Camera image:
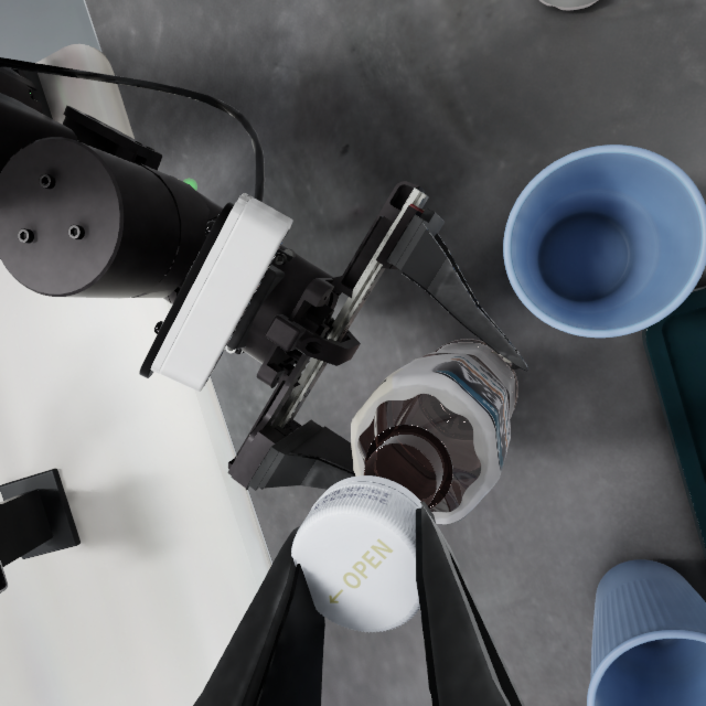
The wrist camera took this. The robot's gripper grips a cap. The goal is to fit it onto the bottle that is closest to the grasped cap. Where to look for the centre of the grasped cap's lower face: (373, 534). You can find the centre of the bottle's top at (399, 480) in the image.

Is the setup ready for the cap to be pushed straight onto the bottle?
Not yet. Swing the cap's tail end 9° up in the image, pivoting on its leading end. Shift the cap 0.63 cm left and 0.46 cm down in the image. Then slide it straight on.
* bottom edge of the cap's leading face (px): (375, 591)
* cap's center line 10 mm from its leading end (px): (362, 559)
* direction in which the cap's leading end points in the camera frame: [0.27, -0.24, 0.93]
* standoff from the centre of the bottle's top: 5.54 cm
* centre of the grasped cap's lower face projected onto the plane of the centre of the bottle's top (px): (418, 468)
